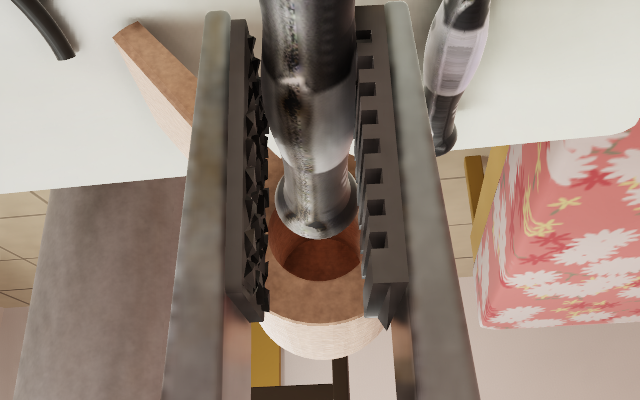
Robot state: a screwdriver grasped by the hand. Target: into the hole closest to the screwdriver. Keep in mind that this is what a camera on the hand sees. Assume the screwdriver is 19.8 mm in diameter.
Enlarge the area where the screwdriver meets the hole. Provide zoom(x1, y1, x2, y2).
zoom(100, 0, 460, 360)
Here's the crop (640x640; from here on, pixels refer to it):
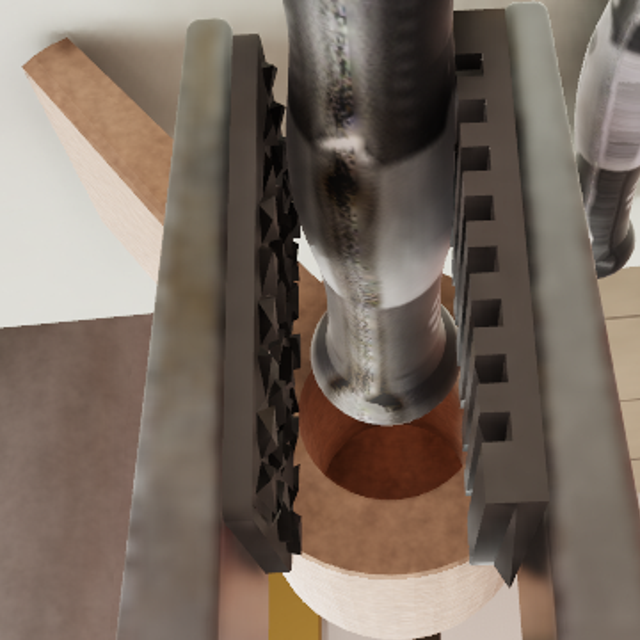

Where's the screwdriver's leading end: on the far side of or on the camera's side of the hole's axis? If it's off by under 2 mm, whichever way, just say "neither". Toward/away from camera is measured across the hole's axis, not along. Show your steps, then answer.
Leading end at (387, 359), hole at (390, 410)
Gap along the axis ≈ 0.8 mm
Pushed straight in, it lands at (387, 361)
Its miss has a component of 49.4 px away from the camera
Scale that way ≈ 6.98 px/mm
Offset = 49.4 / 6.98 = 7.1 mm
So: Far side

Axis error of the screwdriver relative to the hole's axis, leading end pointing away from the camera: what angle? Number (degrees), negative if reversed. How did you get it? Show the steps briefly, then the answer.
Leading end at (387, 359)
50 mm back along its center line: (375, 155)
If it were straight, that would be at (372, 130)
The difference has a component of 25.2 px towards the camera
At about 9.33 px/mm, that's 25.2 / 9.33 = 2.7 mm
Its back end leans asin(2.7 / 50) = 3° that way, so its leading end points away from the camera
So: 3

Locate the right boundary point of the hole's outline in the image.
(482, 404)

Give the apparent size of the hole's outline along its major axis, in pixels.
184

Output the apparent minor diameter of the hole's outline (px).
171

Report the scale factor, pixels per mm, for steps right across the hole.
7.6

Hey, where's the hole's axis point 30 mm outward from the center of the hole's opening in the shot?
(383, 306)
